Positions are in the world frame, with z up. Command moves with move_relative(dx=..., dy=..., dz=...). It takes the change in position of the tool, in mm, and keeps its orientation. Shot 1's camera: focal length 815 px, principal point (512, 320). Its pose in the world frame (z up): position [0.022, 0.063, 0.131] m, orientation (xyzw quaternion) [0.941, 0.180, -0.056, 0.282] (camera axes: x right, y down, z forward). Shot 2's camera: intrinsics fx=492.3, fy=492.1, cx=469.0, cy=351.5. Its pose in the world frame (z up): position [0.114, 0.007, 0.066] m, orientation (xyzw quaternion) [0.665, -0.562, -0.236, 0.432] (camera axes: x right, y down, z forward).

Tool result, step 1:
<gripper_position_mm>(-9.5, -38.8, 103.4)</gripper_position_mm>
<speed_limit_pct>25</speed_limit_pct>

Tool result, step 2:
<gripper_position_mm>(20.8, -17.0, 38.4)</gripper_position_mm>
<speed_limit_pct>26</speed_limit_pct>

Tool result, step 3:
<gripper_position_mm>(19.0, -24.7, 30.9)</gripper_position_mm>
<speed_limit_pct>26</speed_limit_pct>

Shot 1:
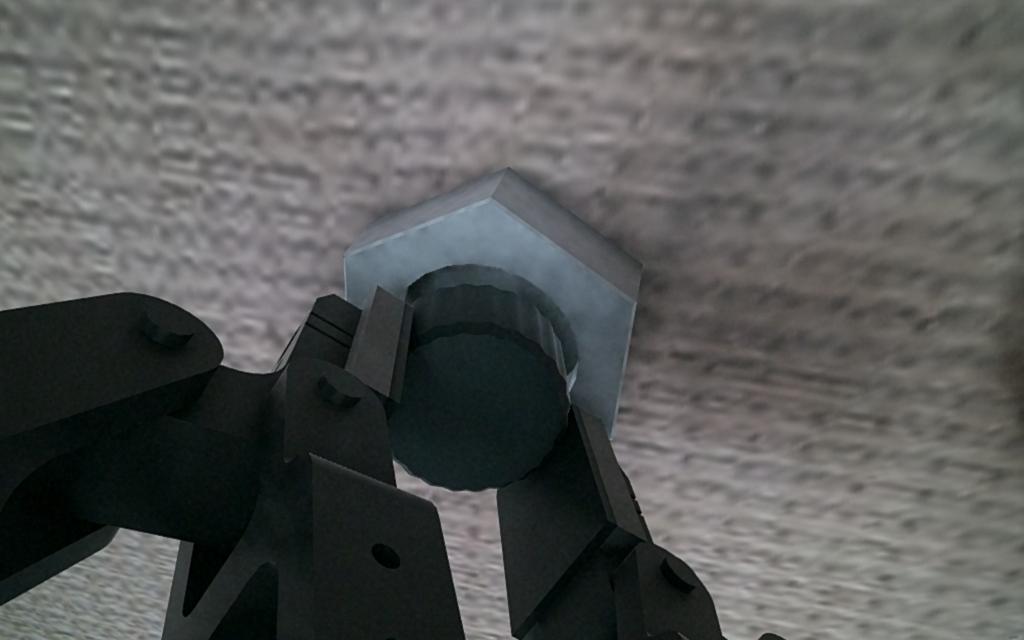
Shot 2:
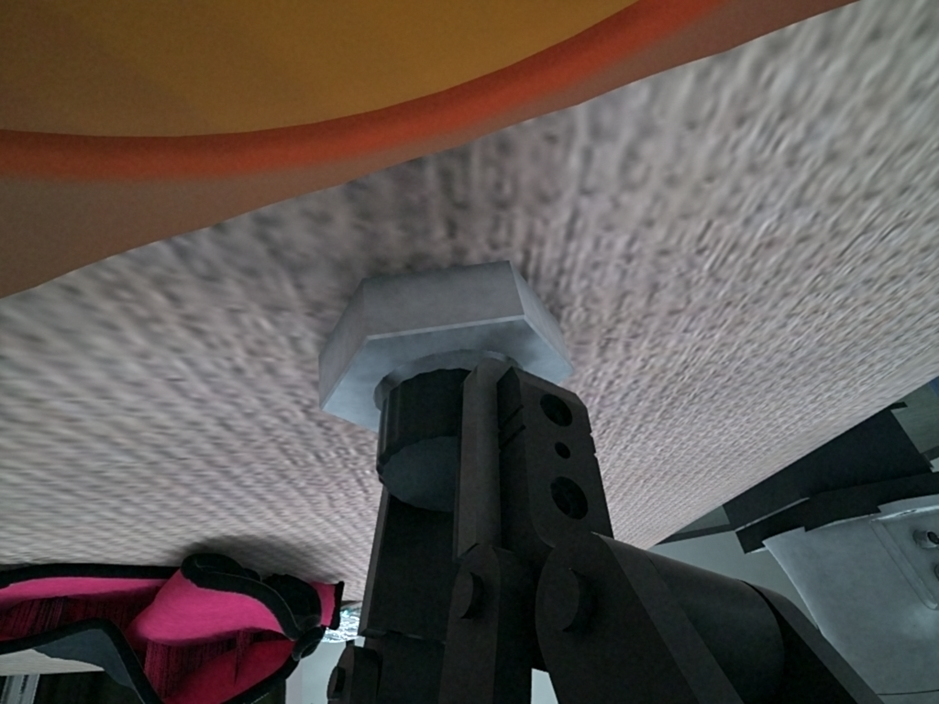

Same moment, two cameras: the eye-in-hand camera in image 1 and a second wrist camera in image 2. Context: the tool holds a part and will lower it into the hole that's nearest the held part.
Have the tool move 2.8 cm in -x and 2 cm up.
move_relative(dx=-28.0, dy=0.0, dz=20.0)
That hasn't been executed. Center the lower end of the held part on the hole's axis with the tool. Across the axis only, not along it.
move_relative(dx=0.3, dy=-0.4, dz=0.0)
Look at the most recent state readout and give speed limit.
26%
